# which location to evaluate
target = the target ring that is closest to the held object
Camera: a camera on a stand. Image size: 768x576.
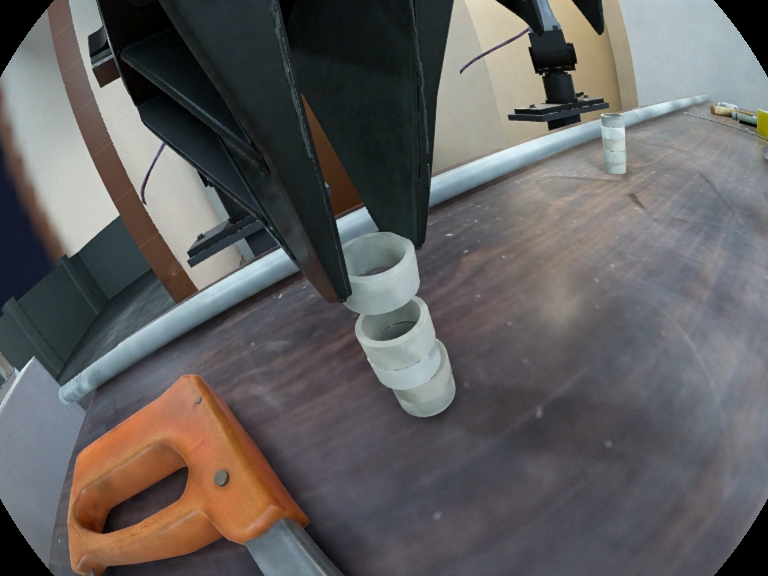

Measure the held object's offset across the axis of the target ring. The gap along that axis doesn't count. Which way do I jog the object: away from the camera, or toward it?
toward
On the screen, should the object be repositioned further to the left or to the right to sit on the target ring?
It should be repositioned further to the left.
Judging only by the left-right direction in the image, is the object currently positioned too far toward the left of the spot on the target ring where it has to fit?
No
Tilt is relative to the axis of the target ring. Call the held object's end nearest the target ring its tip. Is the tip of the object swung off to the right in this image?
No.
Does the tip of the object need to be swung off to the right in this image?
Yes.
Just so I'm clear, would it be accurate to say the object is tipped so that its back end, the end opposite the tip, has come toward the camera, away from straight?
Yes
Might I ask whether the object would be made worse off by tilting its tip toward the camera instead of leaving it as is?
No
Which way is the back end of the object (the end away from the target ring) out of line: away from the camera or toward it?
Toward it
